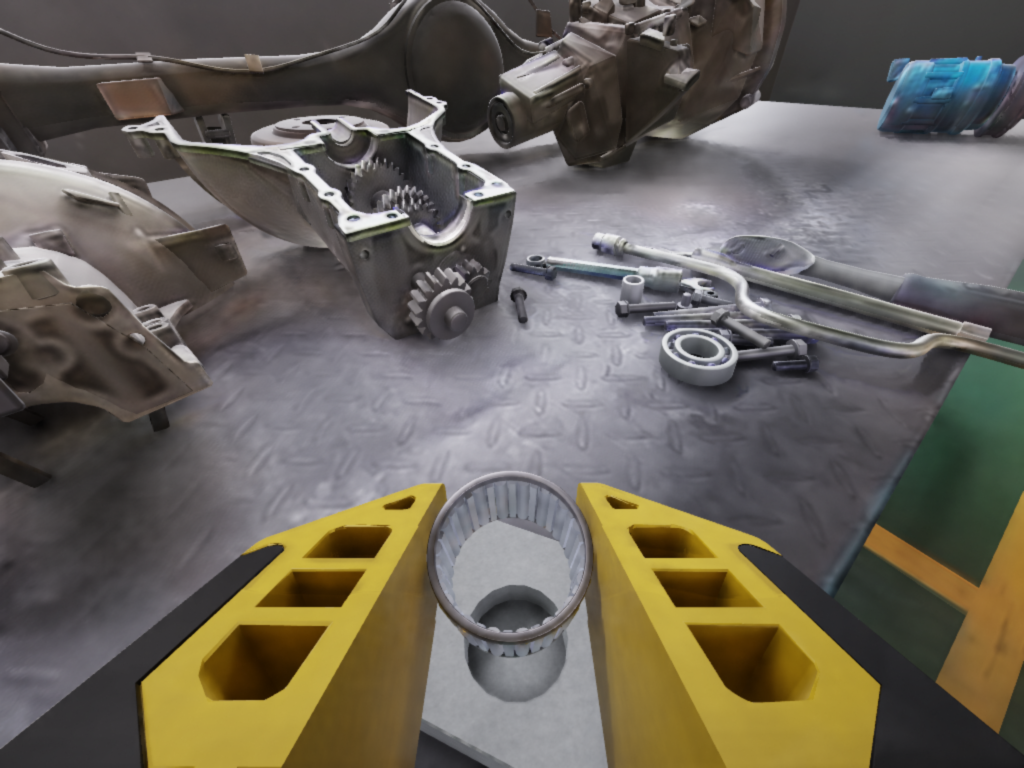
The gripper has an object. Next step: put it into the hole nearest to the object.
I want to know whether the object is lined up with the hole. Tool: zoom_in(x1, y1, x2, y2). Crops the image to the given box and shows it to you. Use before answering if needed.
zoom_in(390, 378, 780, 768)
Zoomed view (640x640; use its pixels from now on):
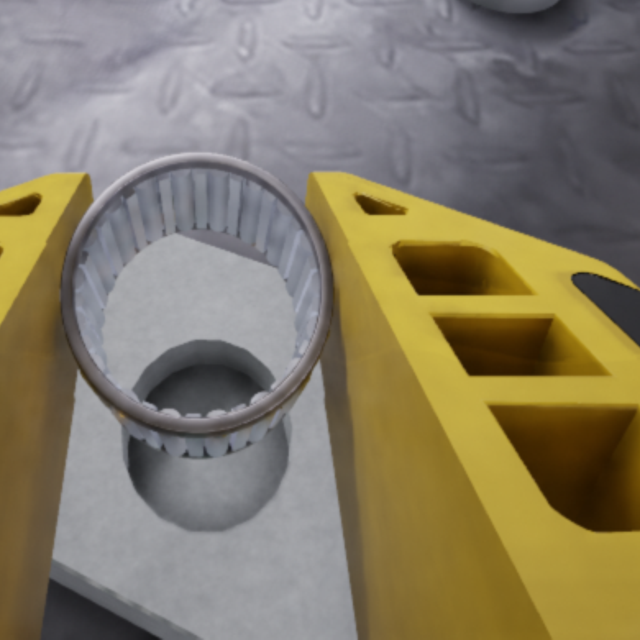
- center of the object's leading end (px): (199, 327)
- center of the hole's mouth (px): (206, 426)
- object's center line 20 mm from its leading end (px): (196, 281)
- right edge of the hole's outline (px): (291, 418)
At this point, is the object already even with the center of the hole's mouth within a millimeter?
no
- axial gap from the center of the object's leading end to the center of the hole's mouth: 63.1 mm
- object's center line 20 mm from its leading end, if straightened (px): (194, 253)
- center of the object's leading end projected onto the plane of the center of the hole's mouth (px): (209, 467)
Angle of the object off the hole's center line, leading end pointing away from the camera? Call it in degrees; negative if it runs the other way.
10
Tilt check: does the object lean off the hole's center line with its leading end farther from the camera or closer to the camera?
farther
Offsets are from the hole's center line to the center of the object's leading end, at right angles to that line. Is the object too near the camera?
Yes
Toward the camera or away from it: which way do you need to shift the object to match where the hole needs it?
Away
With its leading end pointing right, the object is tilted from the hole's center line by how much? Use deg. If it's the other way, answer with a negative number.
0
